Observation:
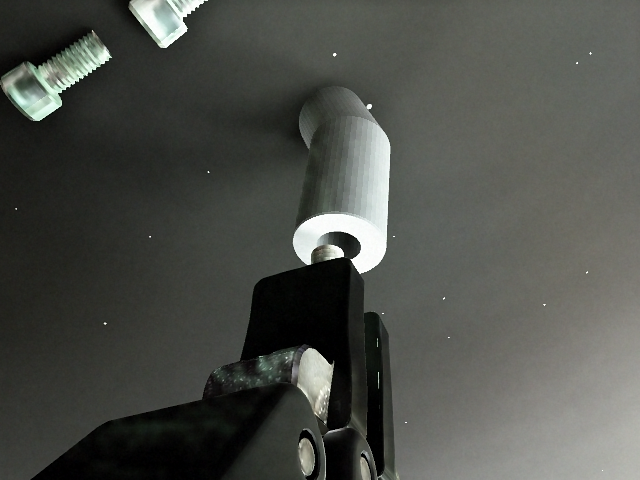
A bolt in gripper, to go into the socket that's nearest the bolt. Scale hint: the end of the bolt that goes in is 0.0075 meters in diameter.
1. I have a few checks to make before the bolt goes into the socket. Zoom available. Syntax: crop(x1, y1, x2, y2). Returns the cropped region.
crop(280, 190, 400, 310)
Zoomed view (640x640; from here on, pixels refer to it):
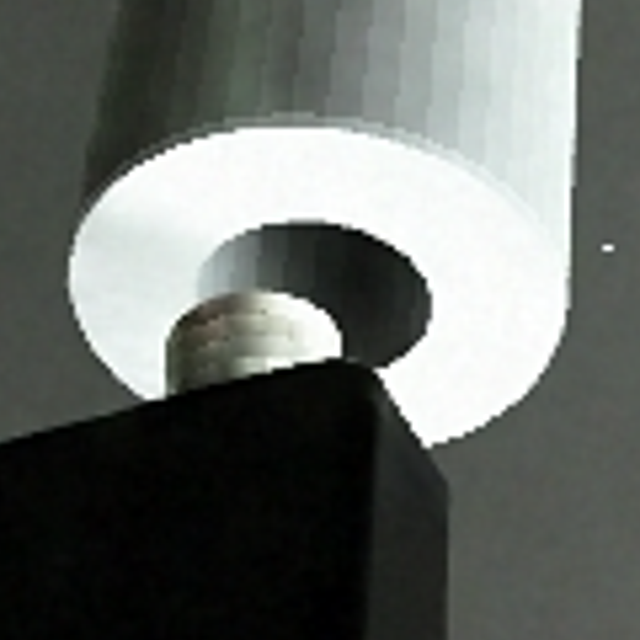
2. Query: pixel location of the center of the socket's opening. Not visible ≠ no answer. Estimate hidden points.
(313, 301)
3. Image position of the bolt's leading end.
(253, 352)
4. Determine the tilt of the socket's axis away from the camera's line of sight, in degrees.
49°
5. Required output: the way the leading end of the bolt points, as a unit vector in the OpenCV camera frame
[0.00, -0.72, 0.70]
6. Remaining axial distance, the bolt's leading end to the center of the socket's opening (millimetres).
5.0 mm
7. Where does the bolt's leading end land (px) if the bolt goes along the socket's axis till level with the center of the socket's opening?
(264, 265)
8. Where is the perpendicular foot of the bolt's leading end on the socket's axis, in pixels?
(303, 388)
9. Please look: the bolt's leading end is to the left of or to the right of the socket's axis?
Left
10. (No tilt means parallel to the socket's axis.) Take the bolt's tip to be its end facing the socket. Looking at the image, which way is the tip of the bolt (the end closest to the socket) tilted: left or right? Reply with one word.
left
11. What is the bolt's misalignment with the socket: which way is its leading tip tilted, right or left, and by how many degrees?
Left, 6 degrees
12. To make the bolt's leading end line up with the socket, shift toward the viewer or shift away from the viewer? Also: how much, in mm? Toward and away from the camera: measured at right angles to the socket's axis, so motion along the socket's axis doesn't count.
Away, 2.0 mm
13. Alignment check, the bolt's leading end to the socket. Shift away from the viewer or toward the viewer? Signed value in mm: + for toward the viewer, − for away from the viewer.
-2.0
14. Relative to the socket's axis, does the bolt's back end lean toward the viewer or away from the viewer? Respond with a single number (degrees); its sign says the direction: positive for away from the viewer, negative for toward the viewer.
-2
